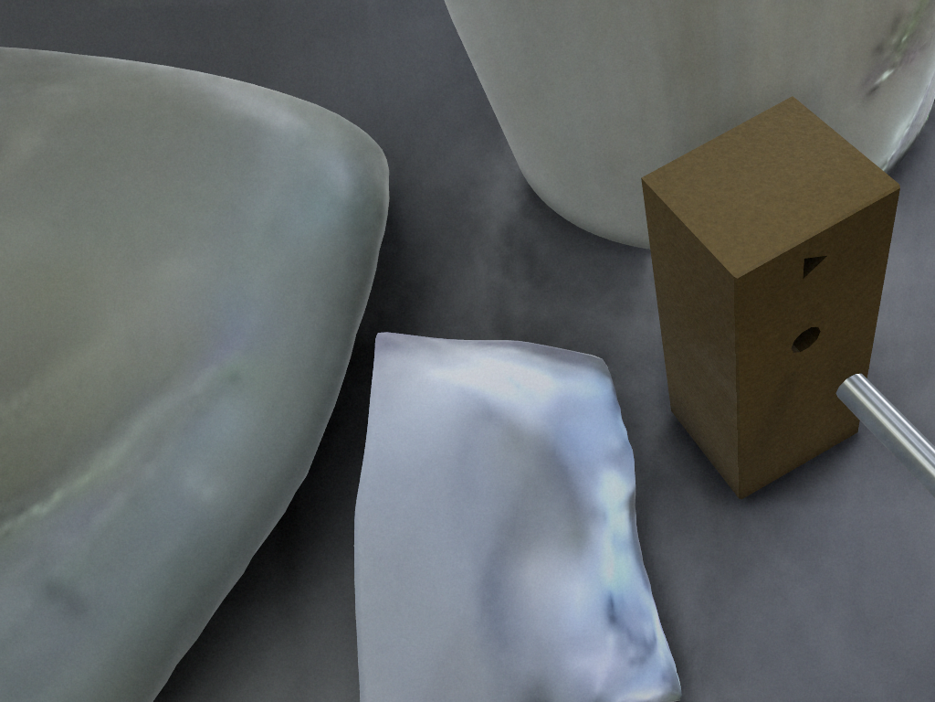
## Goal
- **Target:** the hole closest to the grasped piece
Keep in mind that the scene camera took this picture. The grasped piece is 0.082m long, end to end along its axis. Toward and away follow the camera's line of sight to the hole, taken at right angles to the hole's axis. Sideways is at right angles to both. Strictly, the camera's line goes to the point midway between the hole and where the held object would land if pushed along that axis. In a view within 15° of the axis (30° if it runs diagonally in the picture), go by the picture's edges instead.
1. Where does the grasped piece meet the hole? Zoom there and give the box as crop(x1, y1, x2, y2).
crop(725, 300, 935, 510)
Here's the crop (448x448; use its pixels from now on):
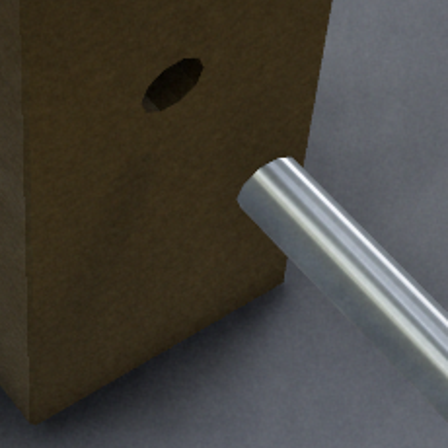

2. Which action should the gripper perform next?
It's lined up and straight, so push it straight in.
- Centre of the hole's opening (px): [172, 85]
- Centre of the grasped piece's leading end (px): [265, 182]
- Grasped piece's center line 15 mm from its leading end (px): [393, 312]
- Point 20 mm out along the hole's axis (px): [330, 251]
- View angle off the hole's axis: 64°
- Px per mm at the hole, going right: 12.0
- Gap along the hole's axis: 12 mm
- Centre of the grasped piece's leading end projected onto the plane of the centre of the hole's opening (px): [174, 86]
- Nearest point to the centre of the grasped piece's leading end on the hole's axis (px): [263, 181]
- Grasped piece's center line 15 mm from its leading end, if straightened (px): [392, 315]
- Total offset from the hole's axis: 0 mm
